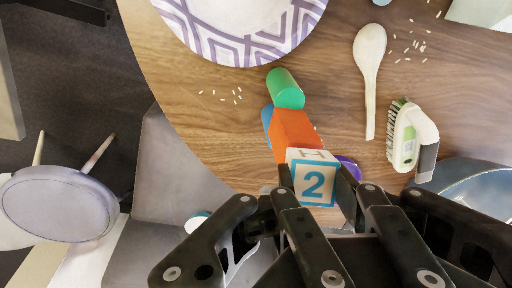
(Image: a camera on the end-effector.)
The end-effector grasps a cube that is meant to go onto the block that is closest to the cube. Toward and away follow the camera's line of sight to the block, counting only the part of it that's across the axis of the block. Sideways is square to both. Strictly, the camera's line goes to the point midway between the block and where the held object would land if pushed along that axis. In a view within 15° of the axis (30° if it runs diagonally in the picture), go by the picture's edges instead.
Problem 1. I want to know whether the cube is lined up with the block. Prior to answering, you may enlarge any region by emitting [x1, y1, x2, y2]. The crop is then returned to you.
[240, 130, 340, 230]
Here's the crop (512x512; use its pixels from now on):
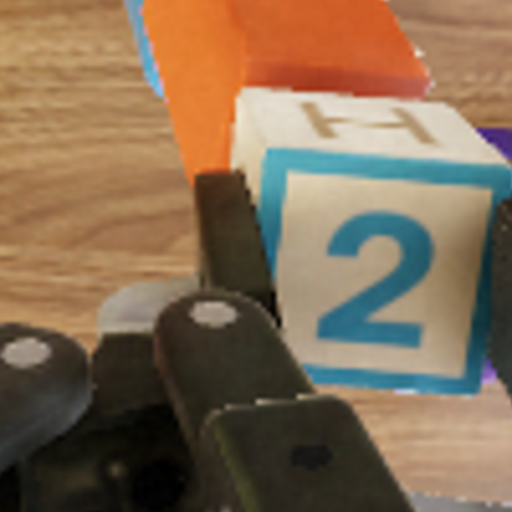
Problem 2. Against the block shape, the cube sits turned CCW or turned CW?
CCW
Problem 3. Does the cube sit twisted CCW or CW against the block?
It sits twisted 7.1° CCW.
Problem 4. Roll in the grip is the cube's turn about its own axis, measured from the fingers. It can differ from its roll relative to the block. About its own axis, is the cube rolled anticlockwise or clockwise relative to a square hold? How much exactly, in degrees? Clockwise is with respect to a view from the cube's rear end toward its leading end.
6.9 deg clockwise
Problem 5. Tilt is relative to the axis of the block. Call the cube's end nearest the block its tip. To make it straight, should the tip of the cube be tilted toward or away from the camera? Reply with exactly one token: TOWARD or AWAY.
TOWARD
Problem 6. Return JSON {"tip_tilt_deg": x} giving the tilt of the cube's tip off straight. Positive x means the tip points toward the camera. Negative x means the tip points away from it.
{"tip_tilt_deg": -22.4}
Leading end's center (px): (331, 195)
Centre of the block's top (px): (312, 147)
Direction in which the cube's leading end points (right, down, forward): [0.02, -0.23, 0.97]
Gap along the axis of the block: 11 mm
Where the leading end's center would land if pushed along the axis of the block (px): (312, 150)
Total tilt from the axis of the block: 22.5 deg
